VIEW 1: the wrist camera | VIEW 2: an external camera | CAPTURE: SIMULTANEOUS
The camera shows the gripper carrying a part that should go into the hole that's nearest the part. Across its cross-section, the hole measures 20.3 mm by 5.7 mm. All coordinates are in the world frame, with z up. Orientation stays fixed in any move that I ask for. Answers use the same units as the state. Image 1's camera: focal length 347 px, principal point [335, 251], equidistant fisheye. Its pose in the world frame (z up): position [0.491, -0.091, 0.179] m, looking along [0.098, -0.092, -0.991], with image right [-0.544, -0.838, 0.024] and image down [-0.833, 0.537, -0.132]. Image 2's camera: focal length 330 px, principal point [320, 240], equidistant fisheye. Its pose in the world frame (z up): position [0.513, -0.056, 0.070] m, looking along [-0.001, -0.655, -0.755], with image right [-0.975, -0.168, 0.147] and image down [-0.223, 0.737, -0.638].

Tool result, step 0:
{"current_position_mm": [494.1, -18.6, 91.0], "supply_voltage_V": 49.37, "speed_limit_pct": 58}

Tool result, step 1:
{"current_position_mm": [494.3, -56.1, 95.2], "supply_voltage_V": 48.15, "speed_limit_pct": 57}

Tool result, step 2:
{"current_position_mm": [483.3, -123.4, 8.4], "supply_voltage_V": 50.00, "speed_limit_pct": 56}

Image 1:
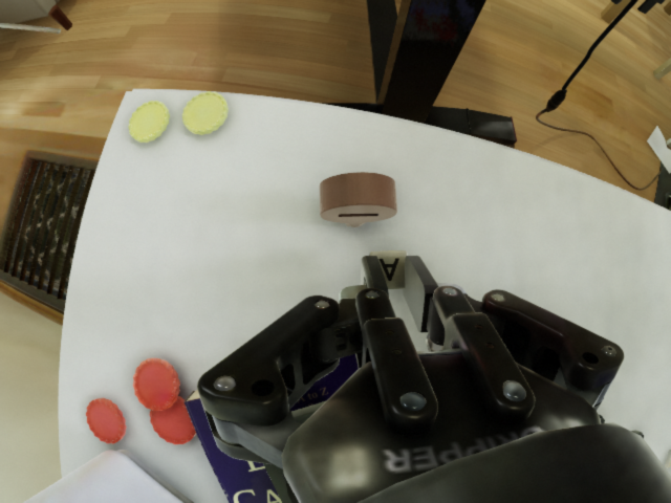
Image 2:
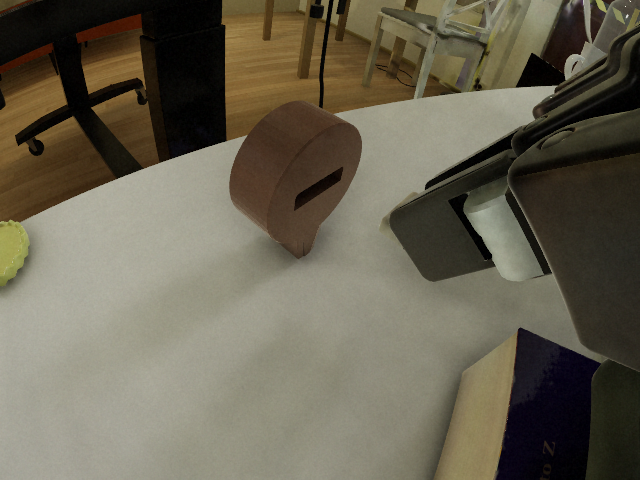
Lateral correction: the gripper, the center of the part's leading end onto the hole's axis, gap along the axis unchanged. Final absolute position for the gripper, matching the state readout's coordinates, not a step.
[490.9, -110.9, 12.1]
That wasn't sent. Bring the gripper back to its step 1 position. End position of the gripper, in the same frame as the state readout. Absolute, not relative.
[494.3, -56.1, 95.2]
